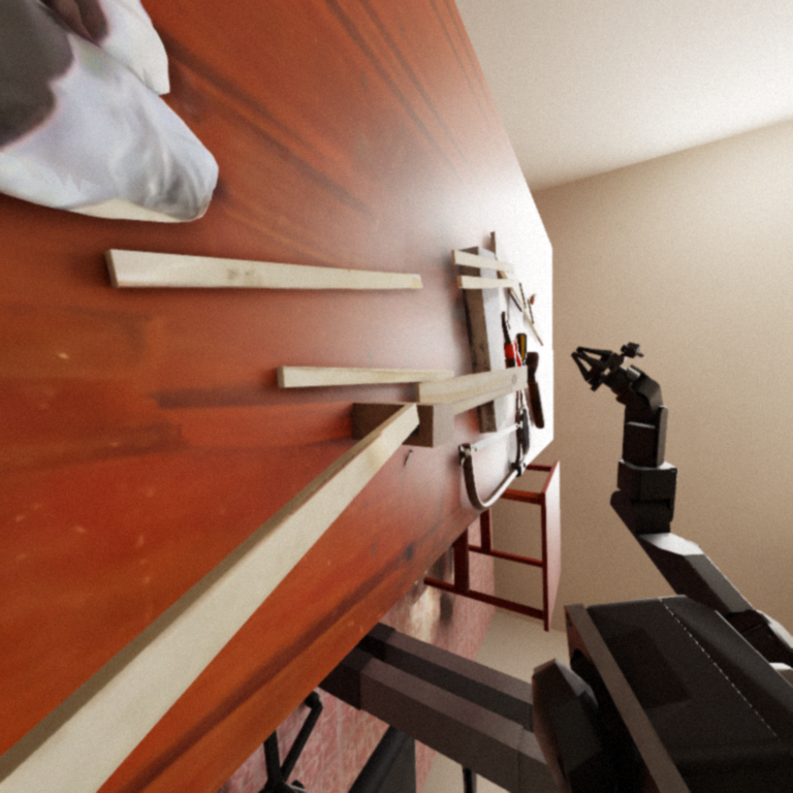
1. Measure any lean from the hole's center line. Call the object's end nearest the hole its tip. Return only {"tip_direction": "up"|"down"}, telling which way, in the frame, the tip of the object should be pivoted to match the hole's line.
{"tip_direction": "down"}
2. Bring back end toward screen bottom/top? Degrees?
Toward screen top, 16°
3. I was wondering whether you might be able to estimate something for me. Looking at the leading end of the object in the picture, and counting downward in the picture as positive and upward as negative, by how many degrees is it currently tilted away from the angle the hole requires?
-16°
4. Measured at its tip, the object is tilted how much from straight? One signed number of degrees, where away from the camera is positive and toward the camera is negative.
+6°
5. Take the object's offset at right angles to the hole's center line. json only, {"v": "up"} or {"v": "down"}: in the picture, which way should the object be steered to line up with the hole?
{"v": "down"}
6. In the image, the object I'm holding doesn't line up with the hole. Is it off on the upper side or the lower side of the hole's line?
upper
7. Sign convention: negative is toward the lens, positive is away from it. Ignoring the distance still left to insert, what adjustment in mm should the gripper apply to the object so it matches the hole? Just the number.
9
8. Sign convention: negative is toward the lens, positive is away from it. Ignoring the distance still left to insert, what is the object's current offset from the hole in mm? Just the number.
-9
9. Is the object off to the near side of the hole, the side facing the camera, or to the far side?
near
